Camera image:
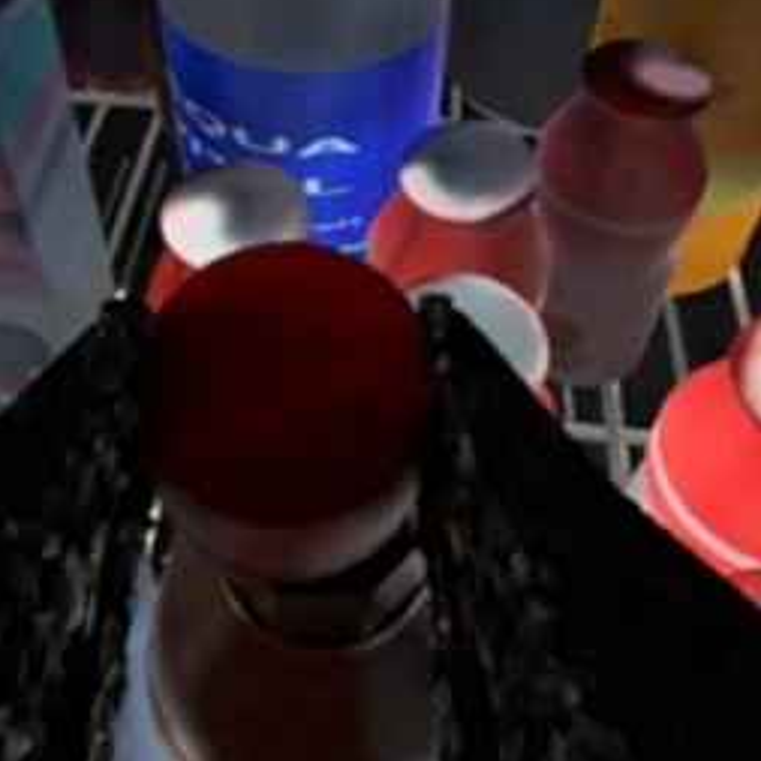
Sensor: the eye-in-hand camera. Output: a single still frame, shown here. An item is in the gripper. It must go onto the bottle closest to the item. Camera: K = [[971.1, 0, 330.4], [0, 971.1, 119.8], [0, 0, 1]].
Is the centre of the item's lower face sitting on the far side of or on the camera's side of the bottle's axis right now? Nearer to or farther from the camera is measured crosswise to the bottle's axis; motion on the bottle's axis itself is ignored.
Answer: Far side

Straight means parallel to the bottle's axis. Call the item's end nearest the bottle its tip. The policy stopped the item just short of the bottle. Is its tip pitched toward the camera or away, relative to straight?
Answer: Its tip is pitched away from the camera.

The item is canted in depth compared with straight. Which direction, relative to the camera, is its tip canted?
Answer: Away from the camera

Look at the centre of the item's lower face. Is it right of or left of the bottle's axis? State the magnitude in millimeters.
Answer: Left, 4 mm

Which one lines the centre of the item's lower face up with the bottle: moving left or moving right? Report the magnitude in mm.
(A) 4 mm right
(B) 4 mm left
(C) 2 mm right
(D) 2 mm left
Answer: A

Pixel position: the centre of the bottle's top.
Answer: (324, 486)

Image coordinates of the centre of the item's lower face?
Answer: (288, 426)

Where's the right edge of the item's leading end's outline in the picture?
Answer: (430, 422)

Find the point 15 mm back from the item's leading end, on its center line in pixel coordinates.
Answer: (286, 372)

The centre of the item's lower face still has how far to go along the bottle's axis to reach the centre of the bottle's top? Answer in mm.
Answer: 8 mm

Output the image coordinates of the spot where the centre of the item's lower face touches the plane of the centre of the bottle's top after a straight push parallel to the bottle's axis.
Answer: (289, 464)

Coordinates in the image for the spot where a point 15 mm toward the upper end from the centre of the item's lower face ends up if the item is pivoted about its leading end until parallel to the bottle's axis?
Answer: (284, 346)

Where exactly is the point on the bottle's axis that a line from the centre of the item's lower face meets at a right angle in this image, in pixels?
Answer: (324, 449)
